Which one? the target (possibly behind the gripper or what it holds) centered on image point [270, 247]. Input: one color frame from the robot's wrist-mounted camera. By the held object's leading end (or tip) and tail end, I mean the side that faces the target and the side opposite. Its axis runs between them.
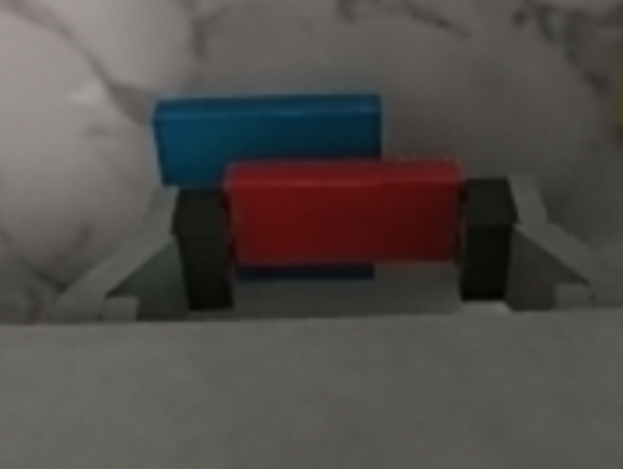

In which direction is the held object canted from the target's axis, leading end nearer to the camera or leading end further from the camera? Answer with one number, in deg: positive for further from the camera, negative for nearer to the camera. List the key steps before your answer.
If it were straight, the held object would be seen about 38° from end-on
It's seen about 38° from end-on
Its tail end leans 38 - 38 = 0°
Answer: 0
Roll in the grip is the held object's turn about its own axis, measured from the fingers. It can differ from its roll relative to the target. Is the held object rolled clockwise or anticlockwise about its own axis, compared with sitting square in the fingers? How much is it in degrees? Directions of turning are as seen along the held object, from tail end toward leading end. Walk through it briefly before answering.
Across its leading end, its midline runs from [231, 203] to [455, 199]
Square in the fingers, that would run from [232, 204] to [455, 197]
So it's rolled about 1° clockwise
Answer: 1 degree clockwise
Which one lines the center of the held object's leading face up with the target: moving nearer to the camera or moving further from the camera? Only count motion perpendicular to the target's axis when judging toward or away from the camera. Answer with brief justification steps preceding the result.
Leading end at [343, 200], target at [270, 247]
Gap along the axis ≈ 4.3 mm
Pushed straight on, it lands at [343, 187]
Its miss has a component of 60.9 px nearer to the camera
Scale that way ≈ 3.87 px/mm
Offset = 60.9 / 3.87 = 15.7 mm
Answer: further
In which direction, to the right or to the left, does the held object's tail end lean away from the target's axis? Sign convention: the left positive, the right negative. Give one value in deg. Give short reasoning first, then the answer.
Leading end at [343, 200]
10 mm back along its center line: [344, 234]
If it were straight, that would be at [345, 234]
The difference has a component of 0.2 px to the left
At about 5.45 px/mm, that's 0.2 / 5.45 = 0.0 mm
Its tail end leans asin(0.0 / 10) = 0° that way
Answer: 0
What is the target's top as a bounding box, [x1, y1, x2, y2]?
[159, 207, 376, 284]
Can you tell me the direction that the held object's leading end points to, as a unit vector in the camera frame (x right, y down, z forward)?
[0.02, -0.66, 0.75]
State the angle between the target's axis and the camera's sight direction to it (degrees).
41
